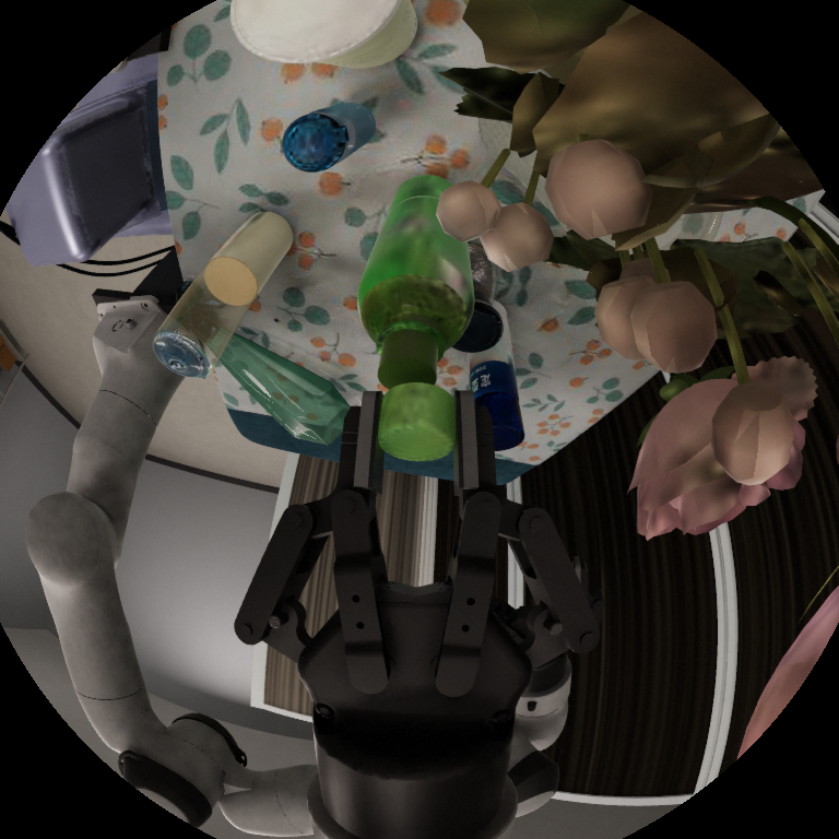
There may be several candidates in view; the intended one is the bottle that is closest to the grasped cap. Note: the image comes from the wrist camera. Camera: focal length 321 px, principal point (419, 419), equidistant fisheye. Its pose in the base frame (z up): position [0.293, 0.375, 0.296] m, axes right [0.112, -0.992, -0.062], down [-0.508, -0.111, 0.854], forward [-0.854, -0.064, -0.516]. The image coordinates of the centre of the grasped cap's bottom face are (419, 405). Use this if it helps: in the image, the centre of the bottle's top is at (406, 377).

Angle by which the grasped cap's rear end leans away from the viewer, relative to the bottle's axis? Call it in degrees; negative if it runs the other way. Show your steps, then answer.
Leading end at (419, 405)
10 mm back along its center line: (417, 427)
If it were straight, that would be at (417, 427)
The difference has a component of 0.3 px toward the viewer
At about 1.31 px/mm, that's 0.3 / 1.31 = 0.2 mm
Its rear end leans asin(0.2 / 10) = 1° that way, so its leading end points away from the viewer
=> -1
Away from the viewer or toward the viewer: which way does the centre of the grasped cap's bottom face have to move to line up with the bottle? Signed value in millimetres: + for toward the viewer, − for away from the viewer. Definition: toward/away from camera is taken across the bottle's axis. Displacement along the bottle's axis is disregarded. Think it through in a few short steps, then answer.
Leading end at (419, 405), bottle at (406, 377)
Gap along the axis ≈ 17.4 mm
Pushed straight on, it lands at (421, 371)
Its miss has a component of 7.3 px toward the viewer
Scale that way ≈ 1.46 px/mm
Offset = 7.3 / 1.46 = 5.0 mm
=> -5.0
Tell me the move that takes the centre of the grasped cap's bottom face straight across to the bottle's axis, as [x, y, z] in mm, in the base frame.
[-5.3, 5.8, 0.0]
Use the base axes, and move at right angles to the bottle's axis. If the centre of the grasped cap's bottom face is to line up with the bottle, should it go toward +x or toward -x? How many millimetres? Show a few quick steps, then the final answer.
Move to the right ≈ -6.0 mm, along [0.04, -1.00, 0.00]
Move away from the viewer ≈ 5.0 mm, along [-1.00, -0.04, 0.00]
x: -6.0 × 0.04 + 5.0 × -1.0 = -5.2 mm
=> 5.2 mm -x
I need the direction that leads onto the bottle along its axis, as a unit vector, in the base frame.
[0.00, 0.00, -1.00]
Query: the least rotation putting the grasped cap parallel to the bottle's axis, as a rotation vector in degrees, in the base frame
[0, -1, 0]
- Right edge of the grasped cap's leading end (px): (455, 408)
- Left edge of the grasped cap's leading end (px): (382, 402)
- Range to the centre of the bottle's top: 14.1 cm
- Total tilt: 1°
